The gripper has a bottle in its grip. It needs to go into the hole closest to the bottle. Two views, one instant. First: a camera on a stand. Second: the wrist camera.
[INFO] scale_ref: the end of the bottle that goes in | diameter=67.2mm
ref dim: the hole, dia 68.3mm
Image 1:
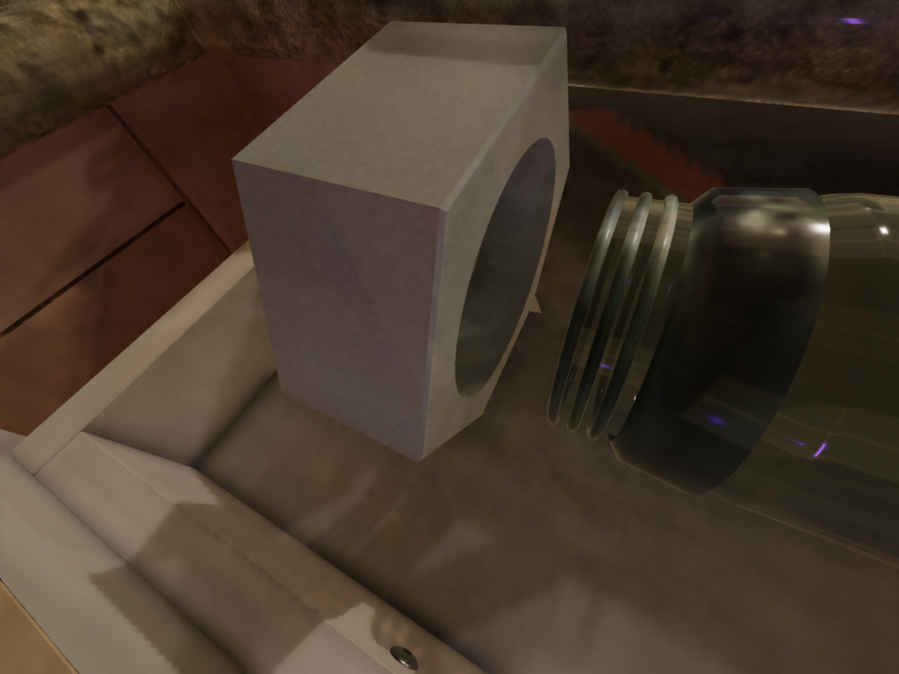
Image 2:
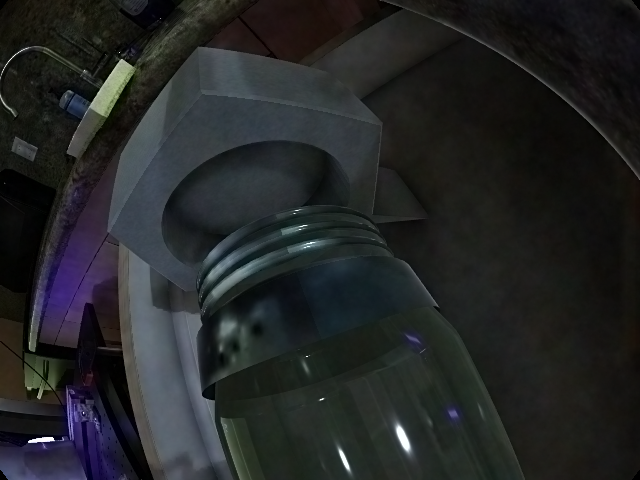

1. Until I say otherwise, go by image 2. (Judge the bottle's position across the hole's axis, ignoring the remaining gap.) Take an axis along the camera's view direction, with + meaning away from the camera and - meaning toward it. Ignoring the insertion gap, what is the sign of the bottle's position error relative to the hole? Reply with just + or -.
+
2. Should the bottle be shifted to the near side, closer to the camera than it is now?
Yes
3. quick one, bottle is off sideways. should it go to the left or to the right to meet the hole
to the left
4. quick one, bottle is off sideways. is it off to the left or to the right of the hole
to the right
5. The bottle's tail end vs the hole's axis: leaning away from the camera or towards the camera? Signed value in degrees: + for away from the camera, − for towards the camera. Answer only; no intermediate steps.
-4
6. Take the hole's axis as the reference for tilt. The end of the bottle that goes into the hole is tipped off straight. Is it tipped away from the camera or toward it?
away
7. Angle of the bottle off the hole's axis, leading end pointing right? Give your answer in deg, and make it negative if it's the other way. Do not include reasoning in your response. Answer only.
1
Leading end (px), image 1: (581, 312)
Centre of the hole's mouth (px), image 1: (511, 281)
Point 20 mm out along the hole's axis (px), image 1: (586, 303)
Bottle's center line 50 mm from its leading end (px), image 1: (820, 371)
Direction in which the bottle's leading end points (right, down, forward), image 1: [-0.88, -0.28, 0.38]
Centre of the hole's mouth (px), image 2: (260, 223)
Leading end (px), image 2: (292, 273)
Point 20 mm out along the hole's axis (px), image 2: (277, 272)
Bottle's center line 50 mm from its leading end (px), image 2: (350, 424)
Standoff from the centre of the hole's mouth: 2.0 cm
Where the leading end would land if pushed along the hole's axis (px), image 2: (274, 226)
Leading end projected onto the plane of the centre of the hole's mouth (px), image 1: (512, 291)
